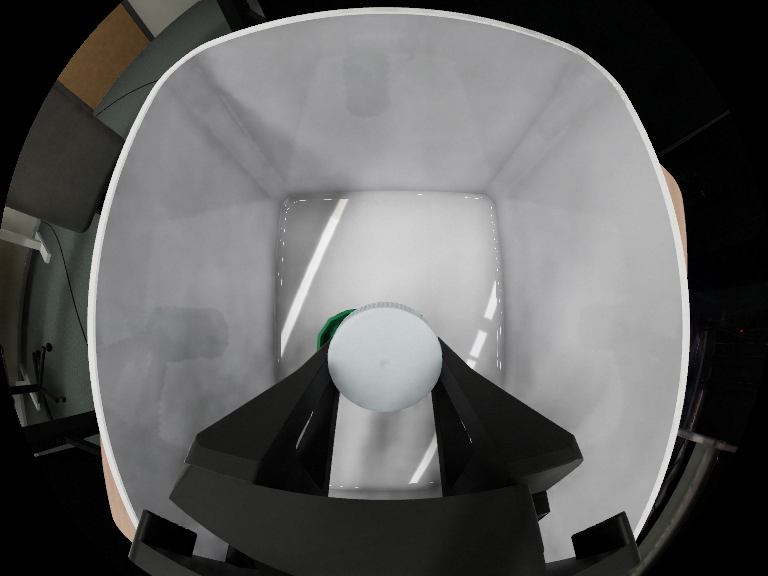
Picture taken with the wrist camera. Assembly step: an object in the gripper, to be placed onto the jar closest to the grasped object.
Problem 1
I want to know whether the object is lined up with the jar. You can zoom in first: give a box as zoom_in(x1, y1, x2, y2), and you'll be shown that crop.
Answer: zoom_in(310, 230, 530, 450)
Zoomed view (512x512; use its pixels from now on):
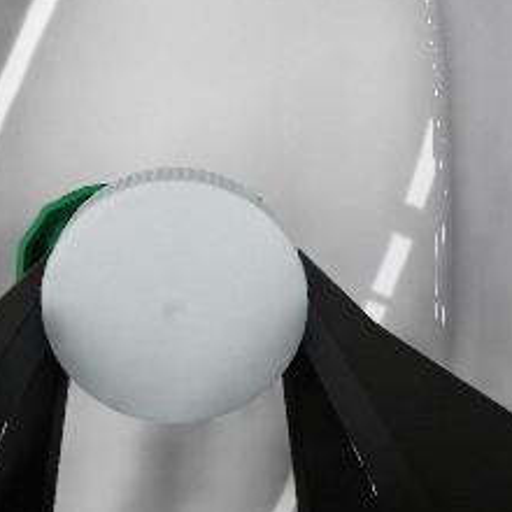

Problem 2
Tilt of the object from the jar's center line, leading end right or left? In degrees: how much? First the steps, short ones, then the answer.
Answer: Leading end at [174, 290]
10 mm back along its center line: [174, 315]
If it were straight, that would be at [174, 299]
The difference has a component of 0.4 px left
At about 6.81 px/mm, that's 0.4 / 6.81 = 0.1 mm
Its tail end leans asin(0.1 / 10) = 1° that way, so its leading end points right
So: Right, 1 degree

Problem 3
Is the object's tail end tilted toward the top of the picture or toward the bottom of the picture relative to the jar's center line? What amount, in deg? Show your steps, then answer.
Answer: Leading end at [174, 290]
10 mm back along its center line: [174, 315]
If it were straight, that would be at [174, 299]
The difference has a component of 15.8 px toward the bottom of the picture
At about 6.64 px/mm, that's 15.8 / 6.64 = 2.4 mm
Its tail end leans asin(2.4 / 10) = 14° that way, so its leading end points toward the top of the picture
So: Down, 14 degrees

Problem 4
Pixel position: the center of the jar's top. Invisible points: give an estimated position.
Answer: [103, 276]

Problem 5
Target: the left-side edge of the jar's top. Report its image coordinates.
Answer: [13, 274]

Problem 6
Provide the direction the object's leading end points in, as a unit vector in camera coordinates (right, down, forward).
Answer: [0.01, -0.12, 0.99]

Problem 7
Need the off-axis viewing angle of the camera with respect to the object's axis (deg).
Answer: 22 degrees

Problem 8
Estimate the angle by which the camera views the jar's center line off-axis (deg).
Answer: 9 degrees

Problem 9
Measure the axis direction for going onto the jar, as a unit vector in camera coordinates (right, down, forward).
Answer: [0.00, 0.12, 0.99]

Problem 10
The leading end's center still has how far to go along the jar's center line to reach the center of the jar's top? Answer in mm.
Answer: Hard to tell from nearly end-on: probably 10 to 23 mm. A look from the side would help.

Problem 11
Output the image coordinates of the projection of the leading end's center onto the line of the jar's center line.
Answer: [92, 287]

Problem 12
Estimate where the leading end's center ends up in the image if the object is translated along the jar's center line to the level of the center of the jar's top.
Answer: [174, 279]
